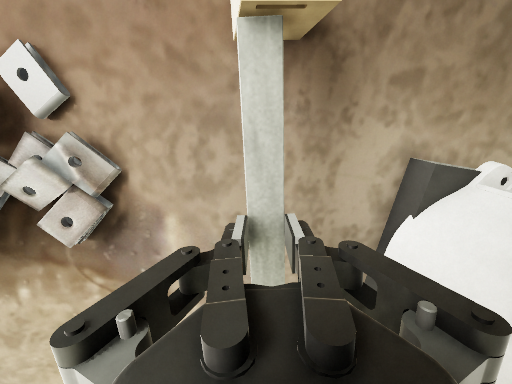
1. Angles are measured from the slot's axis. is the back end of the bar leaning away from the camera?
no
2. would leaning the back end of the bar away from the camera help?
yes
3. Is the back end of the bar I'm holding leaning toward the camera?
Yes.
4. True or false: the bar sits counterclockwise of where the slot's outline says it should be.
True.
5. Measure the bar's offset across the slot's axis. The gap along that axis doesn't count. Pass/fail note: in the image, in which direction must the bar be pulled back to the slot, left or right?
Right
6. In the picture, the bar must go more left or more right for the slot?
More right
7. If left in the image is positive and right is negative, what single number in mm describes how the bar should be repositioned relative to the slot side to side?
-11.3 mm
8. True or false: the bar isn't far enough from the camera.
False
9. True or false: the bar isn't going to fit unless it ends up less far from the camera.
True
